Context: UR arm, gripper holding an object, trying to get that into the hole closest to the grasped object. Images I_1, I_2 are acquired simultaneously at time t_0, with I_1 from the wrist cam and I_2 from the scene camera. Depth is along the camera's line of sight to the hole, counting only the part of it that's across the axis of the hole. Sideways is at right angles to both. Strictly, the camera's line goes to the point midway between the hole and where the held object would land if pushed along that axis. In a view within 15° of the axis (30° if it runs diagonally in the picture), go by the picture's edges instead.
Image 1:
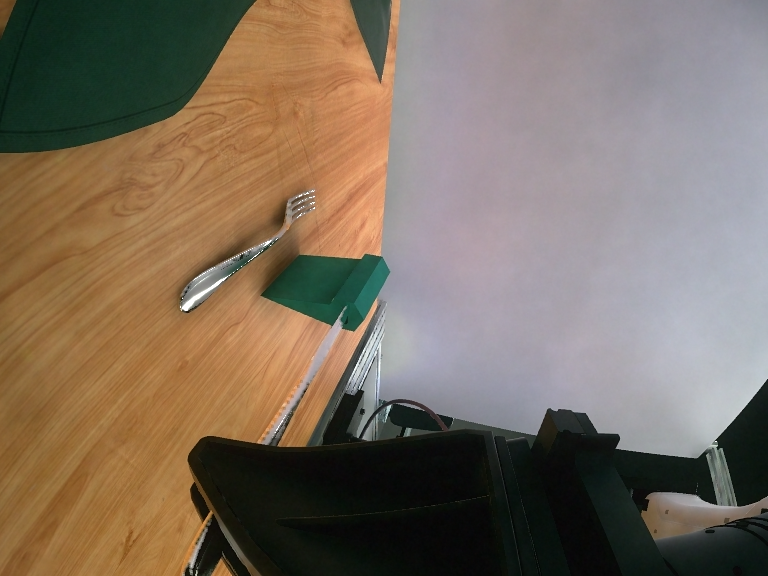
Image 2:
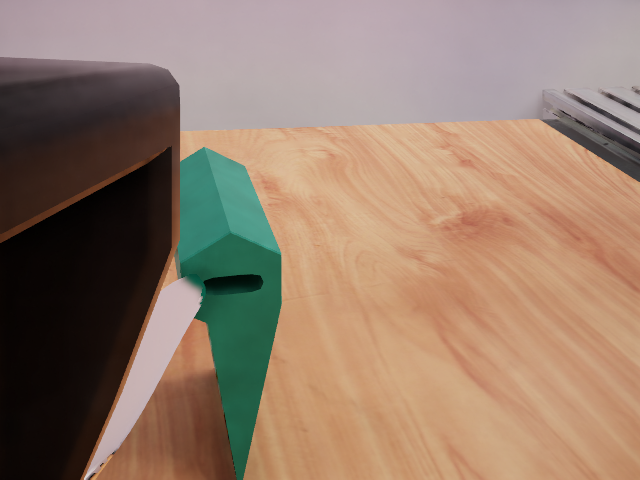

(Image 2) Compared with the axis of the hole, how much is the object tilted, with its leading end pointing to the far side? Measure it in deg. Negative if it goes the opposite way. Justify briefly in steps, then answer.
Leading end at x=193, y=275
30 mm back along its center line: x=160, y=325
If it were straight, that would be at x=206, y=343
The difference has a component of 24.0 px to the near side
At about 4.32 px/mm, that's 24.0 / 4.32 = 5.6 mm
Its back end leans asin(5.6 / 30) = 11° that way, so its leading end points to the far side
Final answer: 11
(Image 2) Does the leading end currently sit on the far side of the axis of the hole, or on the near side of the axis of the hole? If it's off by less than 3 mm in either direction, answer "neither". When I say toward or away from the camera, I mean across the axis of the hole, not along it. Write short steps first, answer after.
Image 2: leading end at x=193, y=275, hole at x=232, y=284
Image 1: leading end at x=349, y=307, hole at x=344, y=315
Let g be the gap along the axis, d the offset away from image 2's camera, and s the offset to the right in image 2
s ≈ -8.3 mm
In image 2 it looks -4.4 mm out along the axis: 0.48 g + 0.88 d + 0.04 s = -4.4
In image 1 it looks -6.1 mm out along the axis: 0.69 g + 0.41 d + 0.6 s = -6.1
Solving: g = 1.7 mm, d = -5.5 mm
Final answer: near side
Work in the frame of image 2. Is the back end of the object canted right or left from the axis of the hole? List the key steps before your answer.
Leading end at x=193, y=275
30 mm back along its center line: x=160, y=325
If it were straight, that would be at x=206, y=343
The difference has a component of 40.5 px left
At about 5.1 px/mm, that's 40.5 / 5.1 = 7.9 mm
Its back end leans asin(7.9 / 30) = 15° that way, so its leading end points right
Final answer: left
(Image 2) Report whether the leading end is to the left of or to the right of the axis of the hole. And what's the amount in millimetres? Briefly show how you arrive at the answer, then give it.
Leading end at x=193, y=275, hole at x=232, y=284
Gap along the axis ≈ 1.8 mm
Pushed straight in, it lands at x=192, y=272
Its miss has a component of 35.6 px left
Scale that way ≈ 4.28 px/mm
Offset = 35.6 / 4.28 = 8.3 mm
Final answer: 8.3 mm left
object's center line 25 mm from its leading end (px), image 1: x=340, y=322
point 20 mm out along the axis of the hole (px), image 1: x=332, y=334
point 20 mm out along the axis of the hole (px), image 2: x=244, y=327
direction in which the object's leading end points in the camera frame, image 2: [0.08, -0.29, 0.95]
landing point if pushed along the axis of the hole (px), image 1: x=350, y=305
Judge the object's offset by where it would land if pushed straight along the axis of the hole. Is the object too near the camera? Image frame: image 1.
Yes
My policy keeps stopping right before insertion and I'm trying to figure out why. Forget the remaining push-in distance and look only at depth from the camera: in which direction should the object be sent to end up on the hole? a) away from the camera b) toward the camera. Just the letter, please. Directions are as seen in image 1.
a
